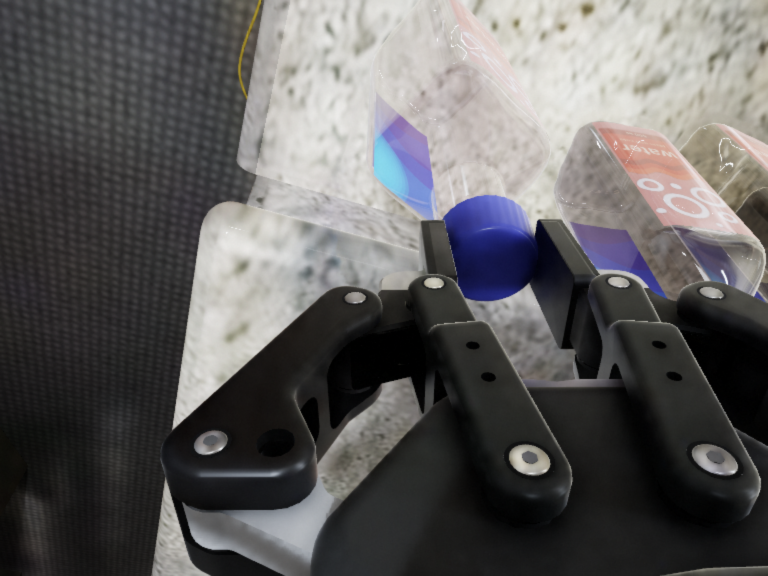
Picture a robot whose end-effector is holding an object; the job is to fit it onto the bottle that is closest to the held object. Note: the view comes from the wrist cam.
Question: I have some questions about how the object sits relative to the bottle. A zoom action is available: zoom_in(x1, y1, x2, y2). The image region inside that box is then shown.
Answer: zoom_in(370, 120, 550, 300)
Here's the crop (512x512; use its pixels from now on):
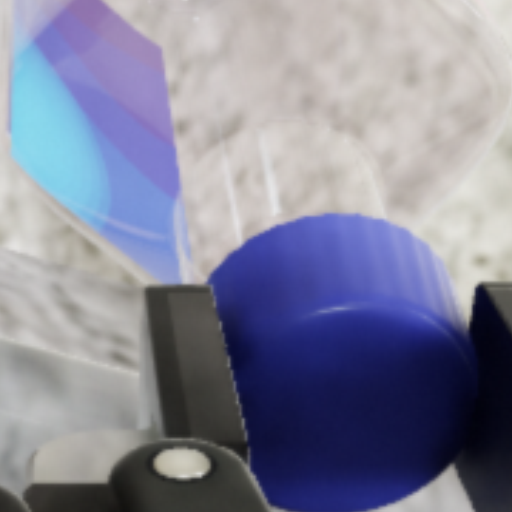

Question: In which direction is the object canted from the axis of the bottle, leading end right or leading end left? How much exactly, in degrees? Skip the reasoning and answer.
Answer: 0°

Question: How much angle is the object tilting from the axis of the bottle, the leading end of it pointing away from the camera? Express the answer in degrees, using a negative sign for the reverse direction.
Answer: 0

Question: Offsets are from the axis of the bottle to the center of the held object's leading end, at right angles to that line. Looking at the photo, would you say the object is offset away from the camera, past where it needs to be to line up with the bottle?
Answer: Yes

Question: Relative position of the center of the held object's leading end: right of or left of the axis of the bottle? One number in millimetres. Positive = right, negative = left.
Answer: 2.4

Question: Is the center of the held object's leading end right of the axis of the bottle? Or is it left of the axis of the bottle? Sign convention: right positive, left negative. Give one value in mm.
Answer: 2.4
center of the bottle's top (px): (295, 307)
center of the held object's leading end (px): (322, 329)
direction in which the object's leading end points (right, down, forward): [0.00, -0.64, 0.77]
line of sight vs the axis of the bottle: 35°
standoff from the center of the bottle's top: 2.8 mm
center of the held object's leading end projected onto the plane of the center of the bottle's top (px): (319, 316)
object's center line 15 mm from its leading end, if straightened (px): (342, 409)
